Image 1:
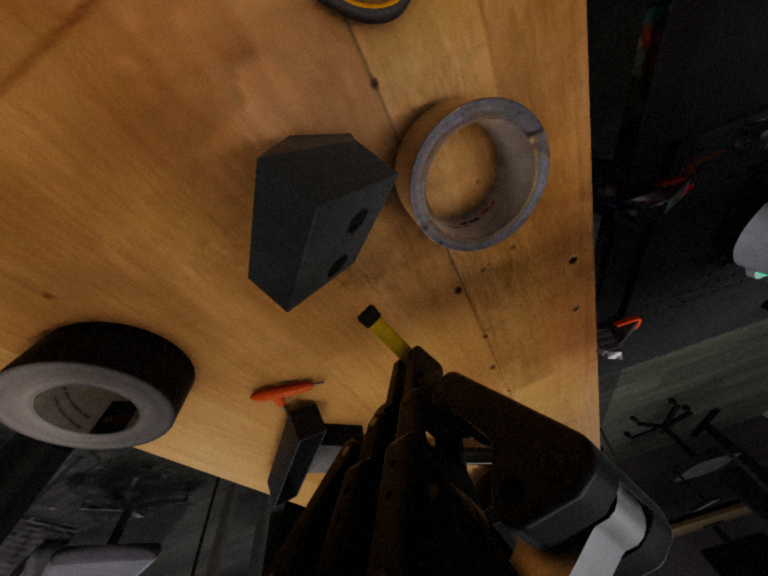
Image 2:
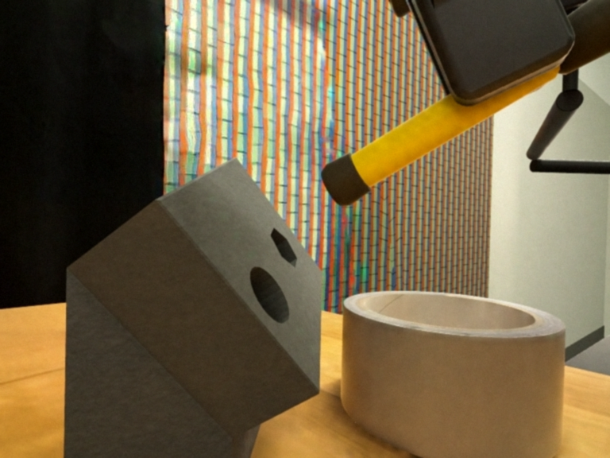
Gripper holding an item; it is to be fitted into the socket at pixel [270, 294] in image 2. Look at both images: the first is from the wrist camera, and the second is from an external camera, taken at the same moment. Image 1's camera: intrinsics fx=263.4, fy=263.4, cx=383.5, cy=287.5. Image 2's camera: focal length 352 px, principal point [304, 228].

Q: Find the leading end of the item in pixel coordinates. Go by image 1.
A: [363, 310]

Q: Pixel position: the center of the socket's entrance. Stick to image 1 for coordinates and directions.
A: [338, 265]

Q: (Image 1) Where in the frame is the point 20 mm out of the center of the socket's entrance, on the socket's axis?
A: [361, 285]

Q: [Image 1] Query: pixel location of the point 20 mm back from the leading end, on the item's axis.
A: [387, 335]

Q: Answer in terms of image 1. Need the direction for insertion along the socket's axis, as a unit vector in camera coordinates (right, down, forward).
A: [-0.76, -0.64, 0.09]

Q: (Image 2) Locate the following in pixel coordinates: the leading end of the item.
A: [332, 188]

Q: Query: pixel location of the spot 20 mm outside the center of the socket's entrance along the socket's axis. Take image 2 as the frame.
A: [326, 259]

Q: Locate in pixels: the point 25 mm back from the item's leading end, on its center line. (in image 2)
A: [419, 136]

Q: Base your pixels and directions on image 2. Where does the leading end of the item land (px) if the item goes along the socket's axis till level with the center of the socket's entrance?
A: [238, 251]

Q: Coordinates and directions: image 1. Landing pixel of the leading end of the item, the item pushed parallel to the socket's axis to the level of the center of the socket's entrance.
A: [322, 275]

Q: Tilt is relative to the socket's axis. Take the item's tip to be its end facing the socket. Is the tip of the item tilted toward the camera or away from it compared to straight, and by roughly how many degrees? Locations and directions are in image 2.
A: Away from the camera, 8.8°

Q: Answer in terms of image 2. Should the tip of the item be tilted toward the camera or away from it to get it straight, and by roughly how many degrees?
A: Toward the camera, 8.8°

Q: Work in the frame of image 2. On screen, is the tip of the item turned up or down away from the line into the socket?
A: up

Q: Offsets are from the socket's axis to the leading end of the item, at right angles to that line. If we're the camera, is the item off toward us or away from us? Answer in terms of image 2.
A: toward us

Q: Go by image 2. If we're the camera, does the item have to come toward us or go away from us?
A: away from us

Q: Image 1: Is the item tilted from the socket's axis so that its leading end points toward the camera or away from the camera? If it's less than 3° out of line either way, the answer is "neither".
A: toward

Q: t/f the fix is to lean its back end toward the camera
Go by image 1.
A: true

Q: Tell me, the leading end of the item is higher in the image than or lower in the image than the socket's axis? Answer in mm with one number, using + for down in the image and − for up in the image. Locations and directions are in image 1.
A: 10.7

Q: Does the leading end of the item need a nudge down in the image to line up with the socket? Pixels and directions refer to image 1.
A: no
